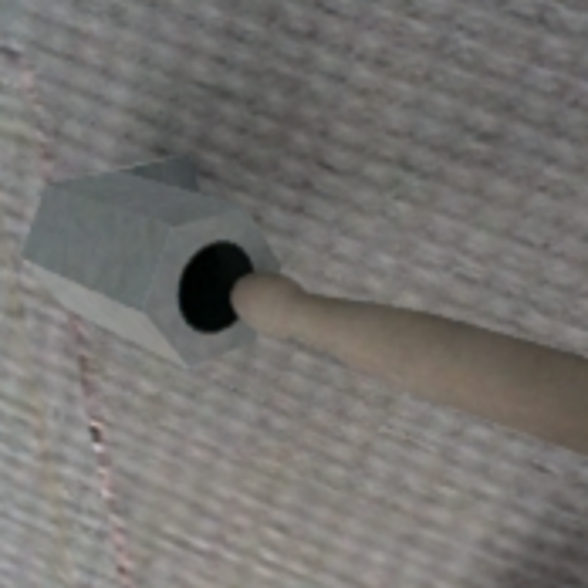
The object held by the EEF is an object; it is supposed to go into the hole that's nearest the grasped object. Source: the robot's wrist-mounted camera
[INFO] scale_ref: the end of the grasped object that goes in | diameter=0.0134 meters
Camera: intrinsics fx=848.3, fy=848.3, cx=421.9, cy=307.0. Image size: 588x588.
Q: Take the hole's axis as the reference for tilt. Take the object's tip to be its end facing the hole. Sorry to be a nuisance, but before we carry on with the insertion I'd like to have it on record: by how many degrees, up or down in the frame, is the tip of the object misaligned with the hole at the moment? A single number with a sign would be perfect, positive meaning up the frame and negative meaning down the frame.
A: -2°
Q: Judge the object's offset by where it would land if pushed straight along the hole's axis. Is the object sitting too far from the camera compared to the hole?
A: Yes
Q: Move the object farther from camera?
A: No
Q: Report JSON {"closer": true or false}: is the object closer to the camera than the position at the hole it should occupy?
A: {"closer": false}
